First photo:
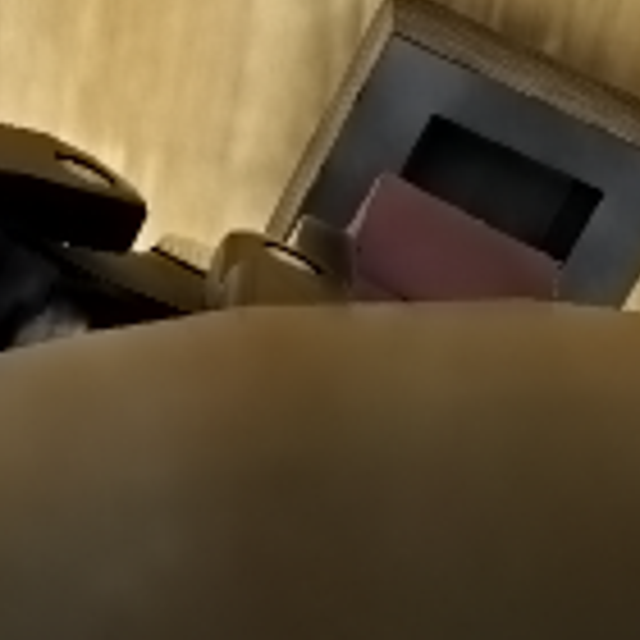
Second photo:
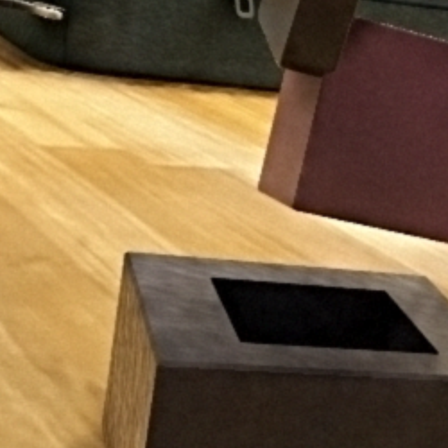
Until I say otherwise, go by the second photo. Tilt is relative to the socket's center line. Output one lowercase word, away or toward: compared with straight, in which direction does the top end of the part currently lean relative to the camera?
away
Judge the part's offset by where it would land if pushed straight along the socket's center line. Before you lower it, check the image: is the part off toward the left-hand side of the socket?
No
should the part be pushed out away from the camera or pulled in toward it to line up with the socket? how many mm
pulled in toward the camera, 6.5 mm
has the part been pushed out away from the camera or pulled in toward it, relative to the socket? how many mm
pushed out away from the camera, 6.5 mm
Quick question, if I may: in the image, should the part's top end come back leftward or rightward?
It should come back 3.8° leftward.
